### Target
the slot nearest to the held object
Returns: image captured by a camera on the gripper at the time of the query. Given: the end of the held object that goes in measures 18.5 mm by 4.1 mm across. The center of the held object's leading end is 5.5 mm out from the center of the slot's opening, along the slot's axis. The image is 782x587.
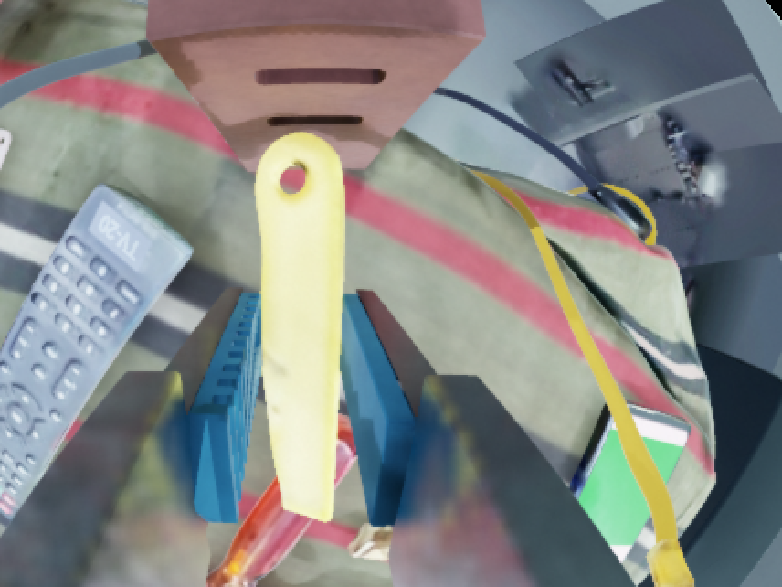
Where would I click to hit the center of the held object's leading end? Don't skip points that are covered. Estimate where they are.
[298, 133]

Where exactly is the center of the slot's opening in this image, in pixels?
[315, 120]

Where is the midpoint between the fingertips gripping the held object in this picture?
[299, 327]

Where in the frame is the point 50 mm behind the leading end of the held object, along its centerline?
[302, 367]

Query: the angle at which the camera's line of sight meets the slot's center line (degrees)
73 deg

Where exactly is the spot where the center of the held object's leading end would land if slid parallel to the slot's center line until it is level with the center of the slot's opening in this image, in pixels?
[297, 109]

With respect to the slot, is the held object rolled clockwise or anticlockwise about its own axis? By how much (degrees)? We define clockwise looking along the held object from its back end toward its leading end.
Anticlockwise, 22 deg

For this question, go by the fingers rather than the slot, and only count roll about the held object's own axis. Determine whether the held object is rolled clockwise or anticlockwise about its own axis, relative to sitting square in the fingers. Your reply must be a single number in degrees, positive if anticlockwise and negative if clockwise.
22

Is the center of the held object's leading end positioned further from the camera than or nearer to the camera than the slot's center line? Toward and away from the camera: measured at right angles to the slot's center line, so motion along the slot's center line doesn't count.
Nearer

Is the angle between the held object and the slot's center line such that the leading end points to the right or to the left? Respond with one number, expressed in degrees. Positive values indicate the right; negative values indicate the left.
1
